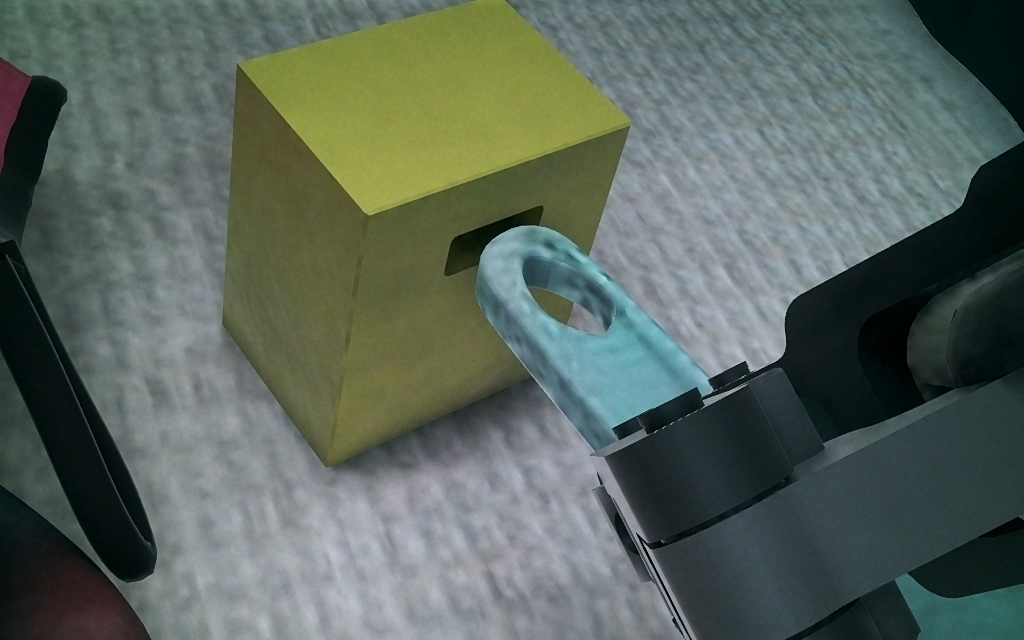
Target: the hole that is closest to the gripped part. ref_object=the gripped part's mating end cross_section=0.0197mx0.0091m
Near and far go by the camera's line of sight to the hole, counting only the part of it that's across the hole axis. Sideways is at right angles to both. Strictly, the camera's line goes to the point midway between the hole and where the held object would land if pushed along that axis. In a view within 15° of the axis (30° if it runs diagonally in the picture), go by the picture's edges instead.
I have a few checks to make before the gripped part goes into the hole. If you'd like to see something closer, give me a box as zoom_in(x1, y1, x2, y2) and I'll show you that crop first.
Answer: zoom_in(300, 100, 670, 470)
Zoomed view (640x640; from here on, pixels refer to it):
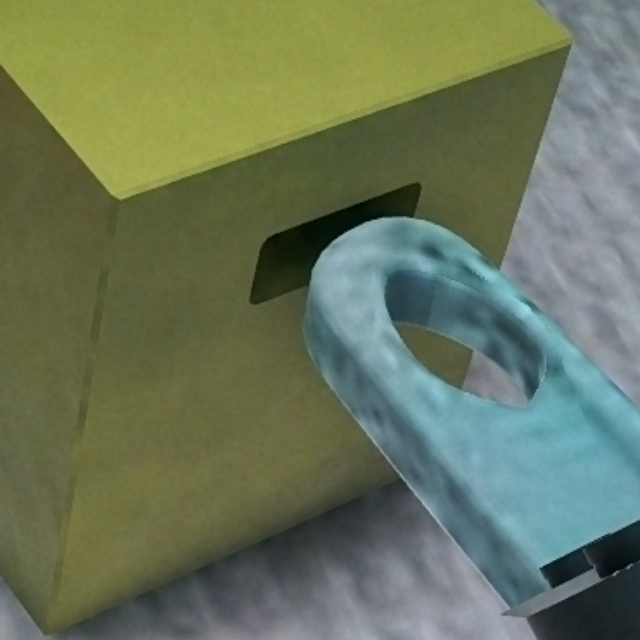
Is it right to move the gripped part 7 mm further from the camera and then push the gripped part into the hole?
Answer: Not yet. Twist the gripped part 3° clockwise, as seen from its tail end. Then make that move, and slide it straight in.
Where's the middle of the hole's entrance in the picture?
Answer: [336, 243]
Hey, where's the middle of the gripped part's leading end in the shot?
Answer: [350, 252]
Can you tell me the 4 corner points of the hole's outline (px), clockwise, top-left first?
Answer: [262, 238], [424, 178], [405, 247], [247, 308]
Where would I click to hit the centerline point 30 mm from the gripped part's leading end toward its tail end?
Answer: [535, 456]
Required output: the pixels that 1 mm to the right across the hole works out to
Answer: 9.8
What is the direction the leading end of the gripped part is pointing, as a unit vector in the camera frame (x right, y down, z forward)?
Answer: [-0.58, -0.66, 0.49]
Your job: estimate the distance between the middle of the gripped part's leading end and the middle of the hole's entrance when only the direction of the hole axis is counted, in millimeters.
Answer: 6 mm
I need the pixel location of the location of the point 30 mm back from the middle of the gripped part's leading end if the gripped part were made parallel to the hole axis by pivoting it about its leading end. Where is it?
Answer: [538, 458]
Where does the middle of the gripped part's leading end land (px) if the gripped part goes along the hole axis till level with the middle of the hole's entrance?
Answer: [314, 212]
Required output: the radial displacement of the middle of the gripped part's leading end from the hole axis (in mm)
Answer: 7 mm
